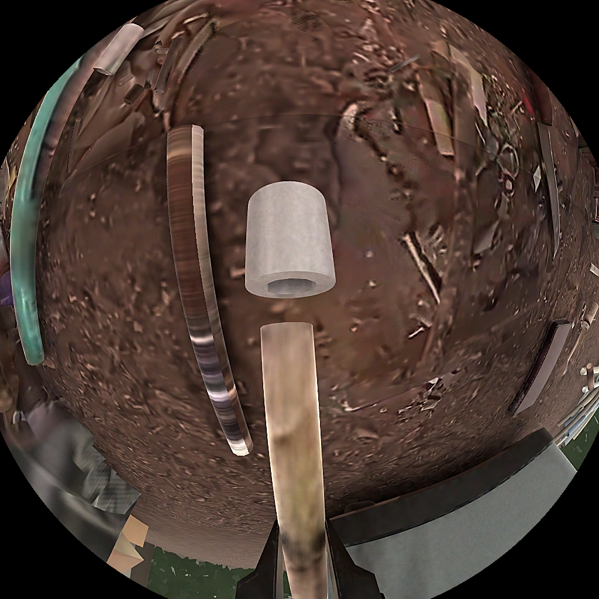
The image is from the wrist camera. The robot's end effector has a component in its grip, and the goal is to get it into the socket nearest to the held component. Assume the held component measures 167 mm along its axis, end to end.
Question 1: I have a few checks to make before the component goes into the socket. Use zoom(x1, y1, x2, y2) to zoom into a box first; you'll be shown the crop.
zoom(180, 260, 430, 510)
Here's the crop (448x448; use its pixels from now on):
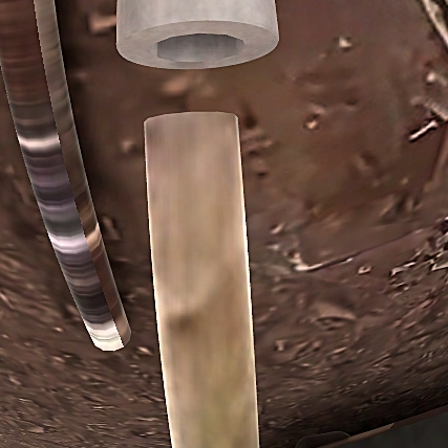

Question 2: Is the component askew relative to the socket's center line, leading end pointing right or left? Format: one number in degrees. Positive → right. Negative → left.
0

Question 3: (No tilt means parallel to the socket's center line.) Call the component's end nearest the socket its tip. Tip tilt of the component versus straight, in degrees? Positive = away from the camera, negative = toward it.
+2°

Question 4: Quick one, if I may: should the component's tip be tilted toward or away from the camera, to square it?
Toward

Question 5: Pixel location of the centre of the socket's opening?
[198, 49]

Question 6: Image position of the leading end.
[190, 119]

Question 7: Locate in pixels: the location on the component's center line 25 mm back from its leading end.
[199, 246]

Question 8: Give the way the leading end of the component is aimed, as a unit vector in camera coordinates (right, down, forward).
[-0.07, -0.96, 0.27]

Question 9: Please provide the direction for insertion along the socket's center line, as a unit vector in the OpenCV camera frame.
[-0.06, -0.97, 0.24]

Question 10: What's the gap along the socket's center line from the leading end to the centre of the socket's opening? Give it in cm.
1.43 cm

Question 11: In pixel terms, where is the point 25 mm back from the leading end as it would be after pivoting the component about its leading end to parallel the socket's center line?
[198, 246]

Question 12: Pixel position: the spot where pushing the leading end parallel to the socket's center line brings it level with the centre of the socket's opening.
[187, 50]

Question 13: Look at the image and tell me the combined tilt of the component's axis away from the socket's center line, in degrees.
2
